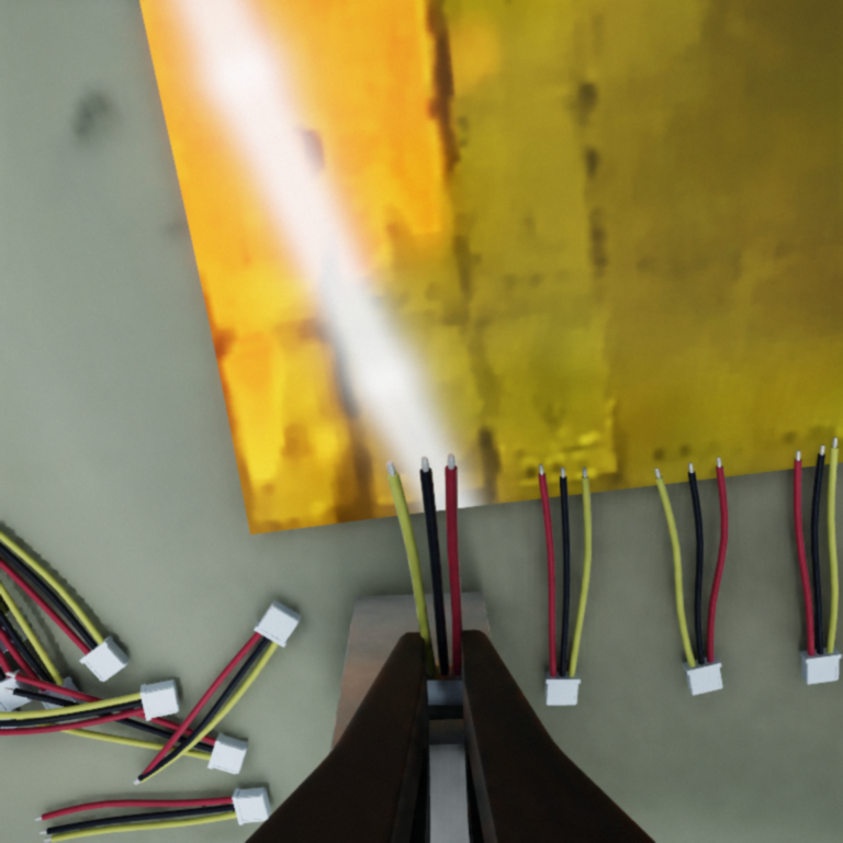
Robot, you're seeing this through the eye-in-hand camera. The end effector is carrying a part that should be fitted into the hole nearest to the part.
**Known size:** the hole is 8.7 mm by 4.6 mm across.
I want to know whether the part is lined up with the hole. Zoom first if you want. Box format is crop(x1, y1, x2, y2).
crop(320, 500, 620, 800)
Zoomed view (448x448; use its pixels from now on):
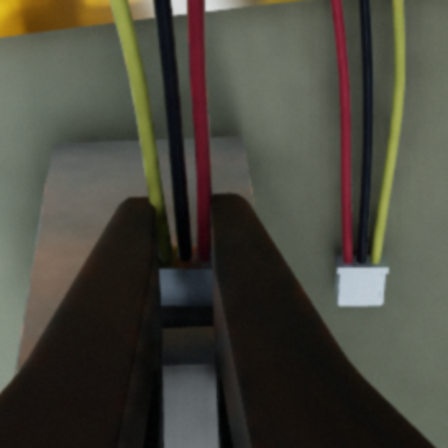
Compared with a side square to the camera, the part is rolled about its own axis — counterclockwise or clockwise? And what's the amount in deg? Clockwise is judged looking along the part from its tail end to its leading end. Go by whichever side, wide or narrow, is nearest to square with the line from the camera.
3° clockwise
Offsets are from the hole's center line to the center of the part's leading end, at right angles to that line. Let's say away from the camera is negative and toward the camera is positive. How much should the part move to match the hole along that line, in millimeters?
-2 mm
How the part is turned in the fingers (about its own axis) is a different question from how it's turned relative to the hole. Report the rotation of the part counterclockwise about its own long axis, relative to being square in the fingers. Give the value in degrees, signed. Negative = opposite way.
-2
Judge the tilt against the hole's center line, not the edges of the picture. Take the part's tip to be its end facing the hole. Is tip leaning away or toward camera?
away
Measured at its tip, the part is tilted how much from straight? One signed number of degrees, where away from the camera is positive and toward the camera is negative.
+22°
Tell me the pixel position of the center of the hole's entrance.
[188, 312]
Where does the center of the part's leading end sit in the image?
[187, 296]
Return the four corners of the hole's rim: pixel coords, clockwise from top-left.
[145, 300], [230, 297], [233, 325], [145, 328]
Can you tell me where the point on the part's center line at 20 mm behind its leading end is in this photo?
[181, 161]
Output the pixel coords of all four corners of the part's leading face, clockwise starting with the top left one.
[156, 283], [218, 284], [218, 309], [155, 308]
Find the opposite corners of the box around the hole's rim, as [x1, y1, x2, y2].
[145, 297, 233, 328]
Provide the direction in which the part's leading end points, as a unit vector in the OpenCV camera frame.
[0.04, 0.80, 0.59]
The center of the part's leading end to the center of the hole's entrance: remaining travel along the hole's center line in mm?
3 mm
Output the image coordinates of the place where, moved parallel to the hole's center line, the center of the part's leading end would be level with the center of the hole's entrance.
[188, 324]
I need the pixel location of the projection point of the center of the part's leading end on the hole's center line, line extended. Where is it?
[187, 284]
